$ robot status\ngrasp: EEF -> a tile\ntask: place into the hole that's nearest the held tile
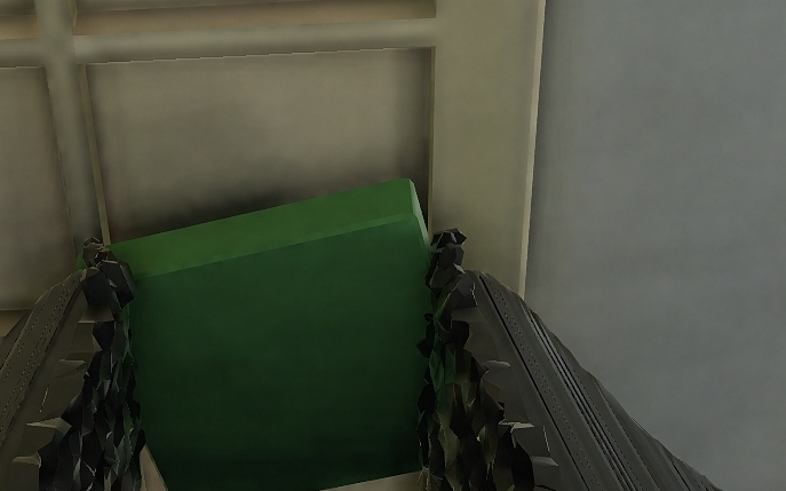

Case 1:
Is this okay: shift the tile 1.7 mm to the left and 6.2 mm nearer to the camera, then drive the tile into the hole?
Not yet. Roll the tile 13° clockwise, as seen from its back end. Then make that move, and slide it straight in.

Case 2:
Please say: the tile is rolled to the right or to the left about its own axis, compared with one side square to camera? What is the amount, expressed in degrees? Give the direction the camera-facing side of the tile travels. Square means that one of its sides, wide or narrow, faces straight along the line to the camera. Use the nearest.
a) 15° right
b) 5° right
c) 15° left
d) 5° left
c

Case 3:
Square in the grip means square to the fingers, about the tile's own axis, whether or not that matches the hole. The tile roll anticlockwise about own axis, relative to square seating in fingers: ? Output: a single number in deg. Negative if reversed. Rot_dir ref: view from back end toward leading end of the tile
16
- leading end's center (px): [287, 338]
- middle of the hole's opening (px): [264, 198]
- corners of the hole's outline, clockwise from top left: [73, 60], [437, 44], [432, 318], [115, 331]
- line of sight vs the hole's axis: 37°
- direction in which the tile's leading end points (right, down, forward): [-0.02, -0.63, 0.78]
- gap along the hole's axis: 10.2 mm
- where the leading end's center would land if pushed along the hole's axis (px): [286, 256]
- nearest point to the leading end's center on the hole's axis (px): [264, 278]
